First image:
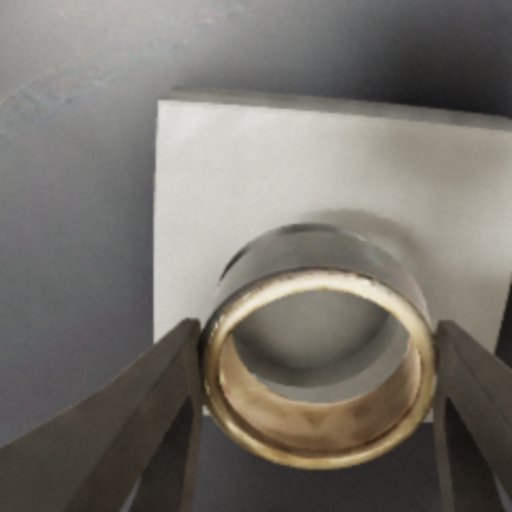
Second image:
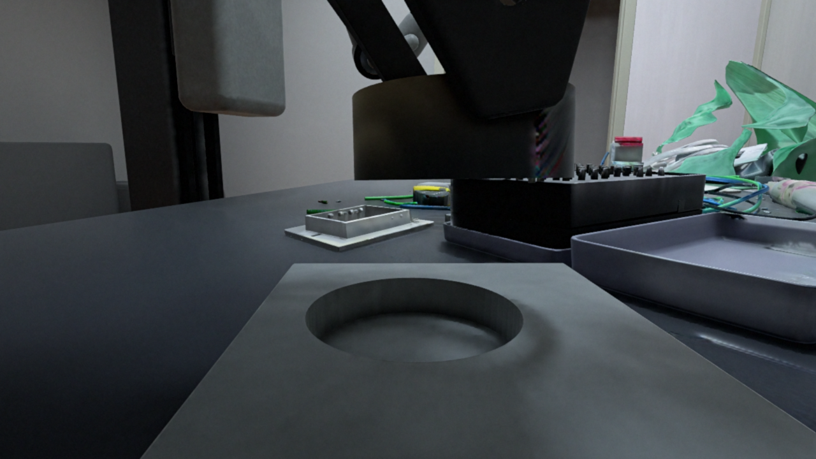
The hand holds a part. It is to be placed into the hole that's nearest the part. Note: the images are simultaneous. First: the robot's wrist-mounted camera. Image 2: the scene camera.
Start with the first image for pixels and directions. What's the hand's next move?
Tilt the part's back end 4.7° right, pivoting on its leading end. Shift the part 1.5 mm left and 9.5 mm away from the camera. Then slide it straight in.
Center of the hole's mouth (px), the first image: (309, 310)
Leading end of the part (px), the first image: (319, 333)
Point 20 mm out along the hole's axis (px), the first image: (315, 351)
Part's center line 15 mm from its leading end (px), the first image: (319, 373)
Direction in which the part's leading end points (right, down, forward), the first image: [0.00, -0.33, 0.94]
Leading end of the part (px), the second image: (461, 179)
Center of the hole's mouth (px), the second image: (414, 309)
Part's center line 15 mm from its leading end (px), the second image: (461, 106)
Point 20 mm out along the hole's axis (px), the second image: (415, 220)
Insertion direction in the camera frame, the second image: [-0.01, 0.98, 0.19]
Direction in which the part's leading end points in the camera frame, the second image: [0.01, 0.99, 0.11]
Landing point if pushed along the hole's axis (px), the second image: (457, 308)
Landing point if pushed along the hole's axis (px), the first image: (309, 275)

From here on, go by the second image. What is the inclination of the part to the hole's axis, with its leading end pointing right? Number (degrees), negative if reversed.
1.7

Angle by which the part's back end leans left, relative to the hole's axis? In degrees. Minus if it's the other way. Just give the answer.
1.7
